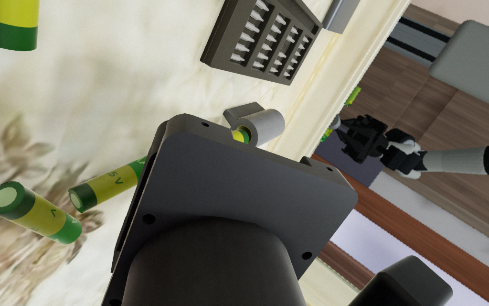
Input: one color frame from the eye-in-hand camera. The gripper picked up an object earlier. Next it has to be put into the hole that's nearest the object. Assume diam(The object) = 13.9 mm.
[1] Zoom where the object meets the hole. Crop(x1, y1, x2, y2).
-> crop(180, 100, 280, 200)
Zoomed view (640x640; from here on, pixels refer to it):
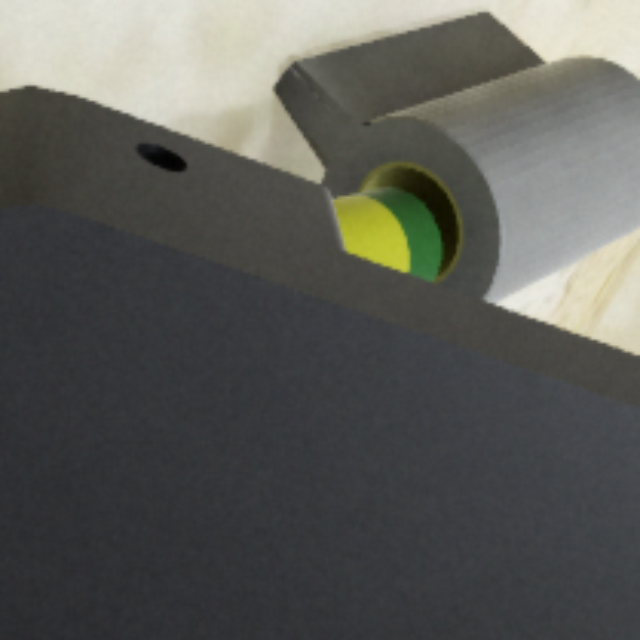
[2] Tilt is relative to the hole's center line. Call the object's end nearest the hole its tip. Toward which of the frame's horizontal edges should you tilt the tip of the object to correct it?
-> Toward the top edge
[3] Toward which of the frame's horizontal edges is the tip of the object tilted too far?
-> Toward the bottom edge
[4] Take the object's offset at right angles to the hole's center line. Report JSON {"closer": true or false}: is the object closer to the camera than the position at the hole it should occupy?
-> {"closer": true}
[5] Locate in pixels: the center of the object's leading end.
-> (394, 244)
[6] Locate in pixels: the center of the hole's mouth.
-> (406, 225)
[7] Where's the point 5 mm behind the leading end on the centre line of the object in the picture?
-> (370, 251)
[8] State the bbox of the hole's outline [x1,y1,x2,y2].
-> [356, 166, 458, 284]
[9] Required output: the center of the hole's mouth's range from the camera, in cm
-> 23.1 cm
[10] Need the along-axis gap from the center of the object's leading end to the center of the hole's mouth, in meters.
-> 0.0065
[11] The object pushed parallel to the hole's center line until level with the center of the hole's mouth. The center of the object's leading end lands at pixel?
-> (422, 232)
